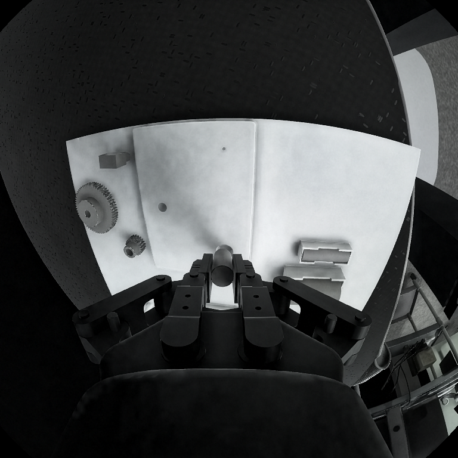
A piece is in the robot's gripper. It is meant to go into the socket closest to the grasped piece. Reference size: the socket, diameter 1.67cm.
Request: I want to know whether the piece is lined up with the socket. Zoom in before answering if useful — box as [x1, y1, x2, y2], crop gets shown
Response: [150, 190, 270, 310]
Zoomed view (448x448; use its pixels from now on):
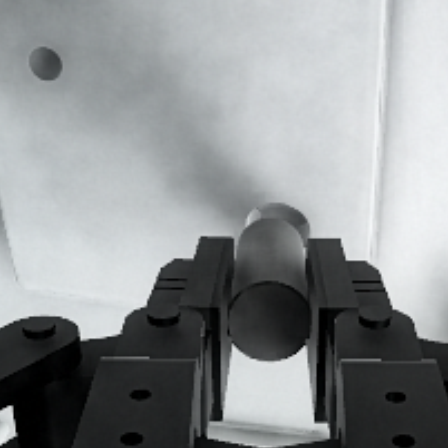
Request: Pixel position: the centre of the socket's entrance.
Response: (277, 230)
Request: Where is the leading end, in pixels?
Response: (270, 249)
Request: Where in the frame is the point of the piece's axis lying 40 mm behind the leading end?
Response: (269, 305)
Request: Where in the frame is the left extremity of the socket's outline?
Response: (246, 221)
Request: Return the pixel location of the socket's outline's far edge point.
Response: (270, 255)
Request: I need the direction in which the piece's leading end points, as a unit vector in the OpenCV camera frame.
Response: [-0.03, -0.15, 0.99]
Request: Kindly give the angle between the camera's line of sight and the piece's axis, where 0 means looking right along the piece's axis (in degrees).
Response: 16°
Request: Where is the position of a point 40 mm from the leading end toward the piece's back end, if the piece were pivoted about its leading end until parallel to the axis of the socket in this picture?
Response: (237, 363)
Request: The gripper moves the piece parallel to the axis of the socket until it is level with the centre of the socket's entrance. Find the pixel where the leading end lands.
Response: (278, 221)
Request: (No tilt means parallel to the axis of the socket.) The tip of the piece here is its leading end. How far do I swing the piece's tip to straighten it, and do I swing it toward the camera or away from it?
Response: 22°, toward the camera
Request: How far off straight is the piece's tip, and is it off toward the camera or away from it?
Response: 22°, away from the camera
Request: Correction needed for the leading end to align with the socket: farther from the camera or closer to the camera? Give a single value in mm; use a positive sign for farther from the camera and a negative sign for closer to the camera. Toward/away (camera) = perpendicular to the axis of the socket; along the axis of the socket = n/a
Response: 2.7
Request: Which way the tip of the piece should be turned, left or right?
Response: It should be turned to the right.
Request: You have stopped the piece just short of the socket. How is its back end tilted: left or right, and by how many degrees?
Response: Right, 4°
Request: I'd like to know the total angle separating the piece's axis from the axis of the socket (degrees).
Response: 22°
